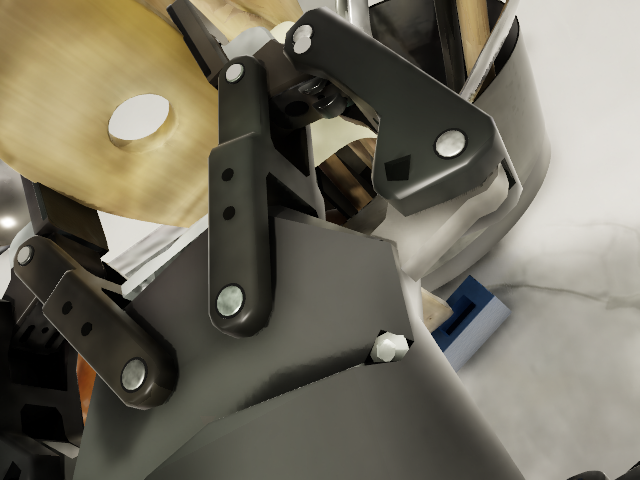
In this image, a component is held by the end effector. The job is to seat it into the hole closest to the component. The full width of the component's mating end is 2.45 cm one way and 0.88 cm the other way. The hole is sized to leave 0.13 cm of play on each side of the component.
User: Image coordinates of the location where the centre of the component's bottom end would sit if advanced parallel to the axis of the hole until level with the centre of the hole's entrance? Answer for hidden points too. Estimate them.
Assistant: (438, 321)
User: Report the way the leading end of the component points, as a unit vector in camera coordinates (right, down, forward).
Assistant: [0.51, 0.33, 0.80]
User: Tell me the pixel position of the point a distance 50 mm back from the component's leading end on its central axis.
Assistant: (406, 300)
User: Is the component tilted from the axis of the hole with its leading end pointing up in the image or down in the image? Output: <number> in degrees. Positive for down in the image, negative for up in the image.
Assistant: 0.2
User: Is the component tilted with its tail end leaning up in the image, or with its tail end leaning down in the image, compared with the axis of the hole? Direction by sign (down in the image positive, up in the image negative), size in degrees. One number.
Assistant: -0.2
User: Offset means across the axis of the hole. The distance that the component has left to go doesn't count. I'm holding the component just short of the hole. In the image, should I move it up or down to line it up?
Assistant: up
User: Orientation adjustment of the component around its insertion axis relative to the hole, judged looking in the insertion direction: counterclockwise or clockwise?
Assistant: counterclockwise
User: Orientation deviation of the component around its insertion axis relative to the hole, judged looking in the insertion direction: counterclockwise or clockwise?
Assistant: clockwise
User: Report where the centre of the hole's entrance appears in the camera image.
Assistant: (455, 315)
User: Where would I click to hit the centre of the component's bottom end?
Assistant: (436, 320)
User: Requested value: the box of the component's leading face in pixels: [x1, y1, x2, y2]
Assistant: [420, 304, 454, 336]
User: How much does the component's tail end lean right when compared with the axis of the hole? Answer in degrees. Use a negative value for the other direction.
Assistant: -0.4
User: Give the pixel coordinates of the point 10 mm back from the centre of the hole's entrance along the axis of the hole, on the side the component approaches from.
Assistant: (450, 312)
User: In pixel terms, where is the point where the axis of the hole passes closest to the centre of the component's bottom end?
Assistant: (453, 314)
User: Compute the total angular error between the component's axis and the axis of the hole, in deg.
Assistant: 0.4°
